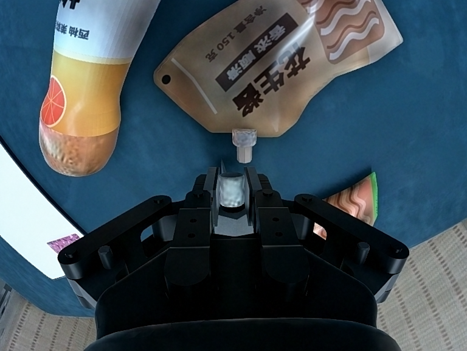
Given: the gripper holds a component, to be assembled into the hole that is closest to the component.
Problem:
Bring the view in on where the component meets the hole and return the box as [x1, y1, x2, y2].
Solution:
[170, 160, 270, 260]
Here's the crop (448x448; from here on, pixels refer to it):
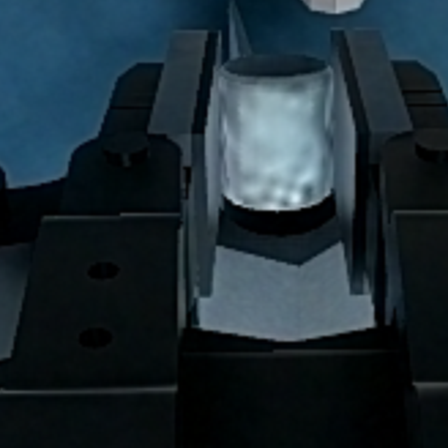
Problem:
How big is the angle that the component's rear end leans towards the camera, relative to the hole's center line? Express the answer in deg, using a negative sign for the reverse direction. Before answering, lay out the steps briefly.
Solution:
If it were straight, the component would be seen about 49° from end-on
It's seen about 69° from end-on
Its rear end leans 69 - 49 = 20° farther from the camera, so its leading end points closer to the camera
Answer: -20
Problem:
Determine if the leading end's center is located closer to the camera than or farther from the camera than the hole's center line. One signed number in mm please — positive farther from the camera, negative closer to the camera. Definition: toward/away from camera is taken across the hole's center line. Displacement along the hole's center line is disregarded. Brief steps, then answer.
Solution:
Leading end at (276, 193), hole at (280, 193)
Gap along the axis ≈ 5.1 mm
Pushed straight in, it lands at (277, 220)
Its miss has a component of 26.2 px closer to the camera
Scale that way ≈ 4.44 px/mm
Offset = 26.2 / 4.44 = 5.9 mm
Answer: -5.9
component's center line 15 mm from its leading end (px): (275, 93)
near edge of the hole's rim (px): (281, 236)
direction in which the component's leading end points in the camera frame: [0.01, 0.97, 0.24]
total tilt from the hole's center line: 21°
